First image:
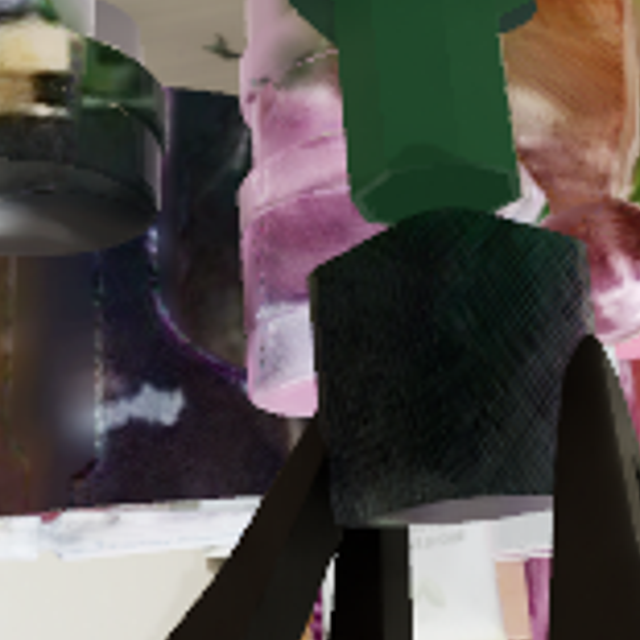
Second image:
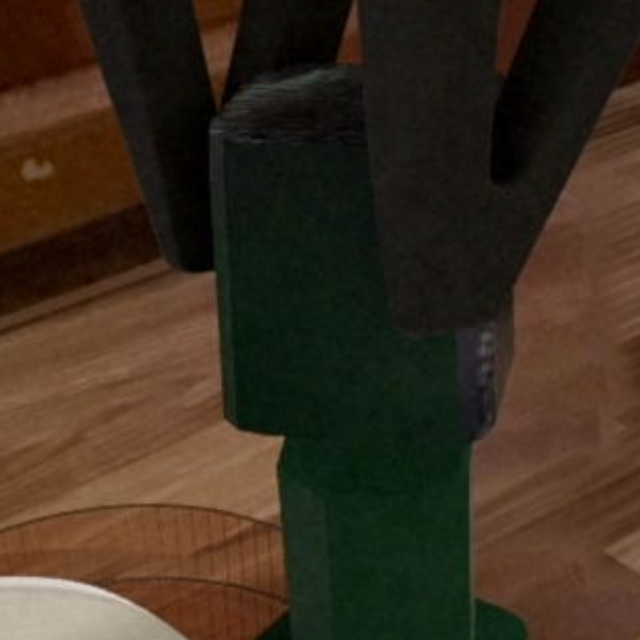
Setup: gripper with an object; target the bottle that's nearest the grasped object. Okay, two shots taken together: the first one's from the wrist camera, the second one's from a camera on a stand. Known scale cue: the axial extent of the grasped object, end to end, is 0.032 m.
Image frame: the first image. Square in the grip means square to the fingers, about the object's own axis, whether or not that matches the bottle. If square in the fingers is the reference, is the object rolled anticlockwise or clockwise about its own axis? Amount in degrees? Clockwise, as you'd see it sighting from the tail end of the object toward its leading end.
27° anticlockwise
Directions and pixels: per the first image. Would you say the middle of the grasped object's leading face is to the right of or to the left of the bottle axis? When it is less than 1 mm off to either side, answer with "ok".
ok
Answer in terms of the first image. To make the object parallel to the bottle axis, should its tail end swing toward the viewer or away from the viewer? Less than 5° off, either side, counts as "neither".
neither
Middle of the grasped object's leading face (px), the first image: (445, 263)
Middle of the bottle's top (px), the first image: (438, 197)
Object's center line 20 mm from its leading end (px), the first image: (460, 413)
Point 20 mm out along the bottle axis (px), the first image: (454, 341)
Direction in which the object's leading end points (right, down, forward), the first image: [-0.09, -0.95, 0.30]
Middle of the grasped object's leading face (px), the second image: (373, 376)
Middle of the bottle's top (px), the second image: (375, 447)
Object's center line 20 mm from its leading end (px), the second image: (366, 211)
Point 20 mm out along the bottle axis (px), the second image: (368, 293)
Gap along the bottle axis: 9 mm
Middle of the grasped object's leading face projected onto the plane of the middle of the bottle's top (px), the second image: (376, 446)
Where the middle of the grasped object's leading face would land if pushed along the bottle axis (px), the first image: (438, 197)
